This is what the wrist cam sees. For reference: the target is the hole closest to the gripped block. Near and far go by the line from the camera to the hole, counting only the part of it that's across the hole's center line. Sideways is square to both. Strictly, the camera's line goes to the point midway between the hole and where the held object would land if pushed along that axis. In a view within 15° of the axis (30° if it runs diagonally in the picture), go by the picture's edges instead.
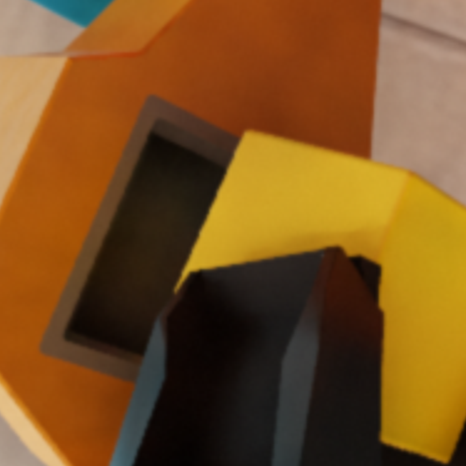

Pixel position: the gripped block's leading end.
(271, 264)
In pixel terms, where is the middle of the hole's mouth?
(206, 264)
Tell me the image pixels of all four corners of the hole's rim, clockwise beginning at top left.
(156, 115), (329, 200), (252, 403), (61, 339)
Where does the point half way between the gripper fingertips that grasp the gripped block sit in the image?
(358, 296)
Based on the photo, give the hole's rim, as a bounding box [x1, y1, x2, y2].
[61, 115, 329, 403]
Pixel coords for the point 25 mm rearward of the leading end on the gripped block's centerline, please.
(410, 316)
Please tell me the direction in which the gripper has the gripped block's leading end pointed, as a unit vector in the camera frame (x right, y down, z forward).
[-0.71, -0.13, 0.69]
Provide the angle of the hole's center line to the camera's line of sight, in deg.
31 deg
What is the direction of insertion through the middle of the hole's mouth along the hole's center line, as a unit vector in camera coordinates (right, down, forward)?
[-0.58, -0.02, 0.81]
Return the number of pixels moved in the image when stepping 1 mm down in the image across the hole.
6.8
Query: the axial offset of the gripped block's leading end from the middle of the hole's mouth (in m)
0.017 m
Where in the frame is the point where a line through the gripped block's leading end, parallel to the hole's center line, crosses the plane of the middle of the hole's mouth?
(210, 245)
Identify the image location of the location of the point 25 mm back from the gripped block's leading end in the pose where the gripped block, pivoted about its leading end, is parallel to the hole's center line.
(384, 298)
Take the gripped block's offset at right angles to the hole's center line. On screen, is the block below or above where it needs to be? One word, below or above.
above
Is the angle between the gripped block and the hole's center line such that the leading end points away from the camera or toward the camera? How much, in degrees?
Toward, 12 deg
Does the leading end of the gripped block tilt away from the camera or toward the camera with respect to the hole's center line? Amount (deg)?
Toward, 12 deg
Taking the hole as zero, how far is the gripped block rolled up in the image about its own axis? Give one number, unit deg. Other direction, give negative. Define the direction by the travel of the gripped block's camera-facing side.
+1
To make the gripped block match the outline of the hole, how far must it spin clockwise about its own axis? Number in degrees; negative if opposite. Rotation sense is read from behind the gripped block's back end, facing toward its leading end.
-1
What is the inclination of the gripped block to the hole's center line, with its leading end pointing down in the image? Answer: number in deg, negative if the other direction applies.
-2
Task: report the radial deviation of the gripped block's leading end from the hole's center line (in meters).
0.003 m
